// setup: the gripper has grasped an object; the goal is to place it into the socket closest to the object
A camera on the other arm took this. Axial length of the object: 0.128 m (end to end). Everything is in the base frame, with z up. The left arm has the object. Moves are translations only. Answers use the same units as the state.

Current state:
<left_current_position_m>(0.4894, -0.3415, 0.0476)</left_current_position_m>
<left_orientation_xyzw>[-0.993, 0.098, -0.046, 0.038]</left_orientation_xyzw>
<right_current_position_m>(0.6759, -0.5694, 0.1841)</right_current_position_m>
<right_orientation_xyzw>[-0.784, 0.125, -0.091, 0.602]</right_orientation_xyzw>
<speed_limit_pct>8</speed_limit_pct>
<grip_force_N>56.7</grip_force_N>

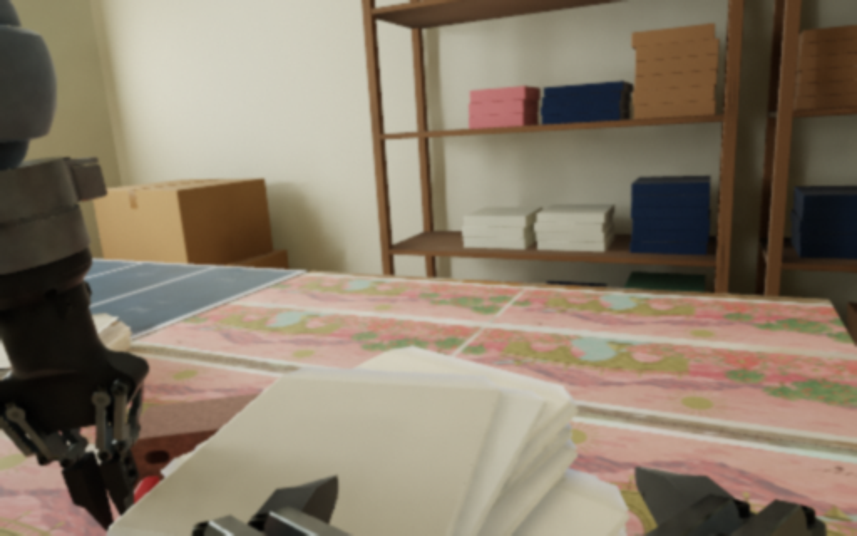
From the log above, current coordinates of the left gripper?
(0.4894, -0.3415, 0.0476)
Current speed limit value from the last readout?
8%
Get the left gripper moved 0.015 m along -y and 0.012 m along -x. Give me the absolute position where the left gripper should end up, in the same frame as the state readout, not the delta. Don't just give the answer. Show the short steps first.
Now at (0.4894, -0.3415, 0.0476)
Move by (-0.0120, -0.0150, 0.0000)
x: 0.4894 - 0.0120 = 0.4774
y: -0.3415 - 0.0150 = -0.3565
z: 0.0476 + 0.0000 = 0.0476
So: (0.4774, -0.3565, 0.0476)
